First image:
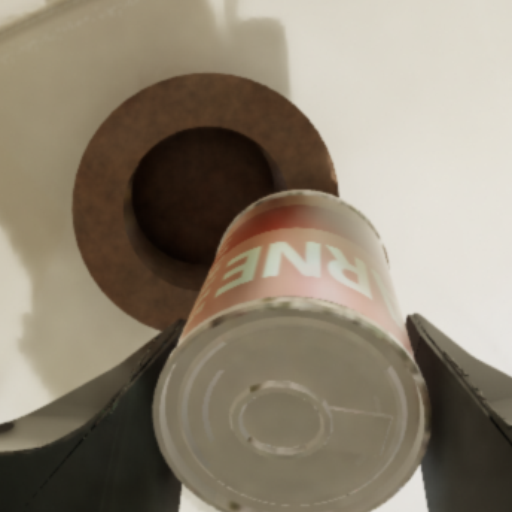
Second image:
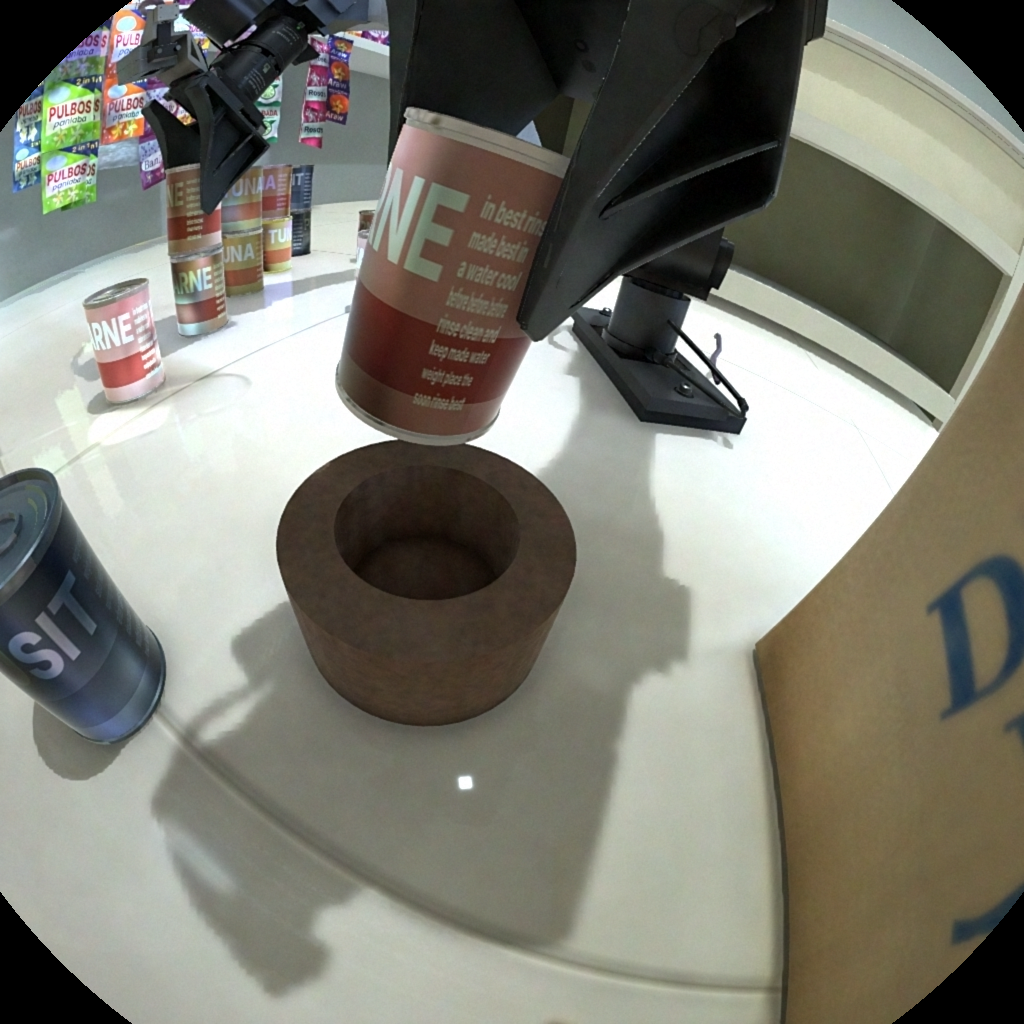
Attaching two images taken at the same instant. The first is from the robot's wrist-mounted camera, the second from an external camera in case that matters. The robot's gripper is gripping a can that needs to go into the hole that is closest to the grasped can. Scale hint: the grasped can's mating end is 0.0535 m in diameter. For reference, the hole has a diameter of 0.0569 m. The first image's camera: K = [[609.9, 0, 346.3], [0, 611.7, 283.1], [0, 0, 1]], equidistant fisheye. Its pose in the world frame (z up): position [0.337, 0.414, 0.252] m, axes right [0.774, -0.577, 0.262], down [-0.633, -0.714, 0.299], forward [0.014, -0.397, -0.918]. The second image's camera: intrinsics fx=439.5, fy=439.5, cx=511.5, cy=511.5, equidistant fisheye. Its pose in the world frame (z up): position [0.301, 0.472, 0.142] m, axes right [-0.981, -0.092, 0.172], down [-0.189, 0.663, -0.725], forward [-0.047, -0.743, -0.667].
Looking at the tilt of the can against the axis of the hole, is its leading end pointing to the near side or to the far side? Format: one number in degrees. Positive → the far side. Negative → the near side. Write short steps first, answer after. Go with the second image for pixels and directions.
If it were straight, the can would be seen about 62° from end-on
It's seen about 56° from end-on
Its back end leans 62 - 56 = 6° to the near side, so its leading end points to the far side
=> +6
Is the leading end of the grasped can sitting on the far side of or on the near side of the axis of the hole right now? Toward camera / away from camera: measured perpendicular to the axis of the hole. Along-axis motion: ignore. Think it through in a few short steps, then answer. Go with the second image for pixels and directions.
Leading end at [418, 388], hole at [427, 522]
Gap along the axis ≈ 28.8 mm
Pushed straight in, it lands at [414, 460]
Its miss has a component of 61.3 px to the far side
Scale that way ≈ 1.99 px/mm
Offset = 61.3 / 1.99 = 30.8 mm
=> far side
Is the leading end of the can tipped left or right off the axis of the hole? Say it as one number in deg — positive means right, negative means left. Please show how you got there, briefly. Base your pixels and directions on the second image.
Leading end at [418, 388]
50 mm back along its center line: [470, 240]
If it were straight, that would be at [433, 229]
The difference has a component of 37.4 px right
At about 3.79 px/mm, that's 37.4 / 3.79 = 9.9 mm
Its back end leans asin(9.9 / 50) = 11° that way, so its leading end points left
=> -11
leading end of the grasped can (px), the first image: [301, 275]
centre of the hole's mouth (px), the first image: [206, 211]
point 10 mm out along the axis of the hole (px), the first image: [208, 216]
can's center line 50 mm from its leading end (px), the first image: [296, 354]
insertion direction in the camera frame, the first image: [-0.26, -0.30, 0.92]
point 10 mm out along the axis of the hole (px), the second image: [429, 498]
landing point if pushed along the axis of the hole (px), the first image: [285, 251]
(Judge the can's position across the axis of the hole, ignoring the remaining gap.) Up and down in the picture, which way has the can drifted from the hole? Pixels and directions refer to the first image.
Down
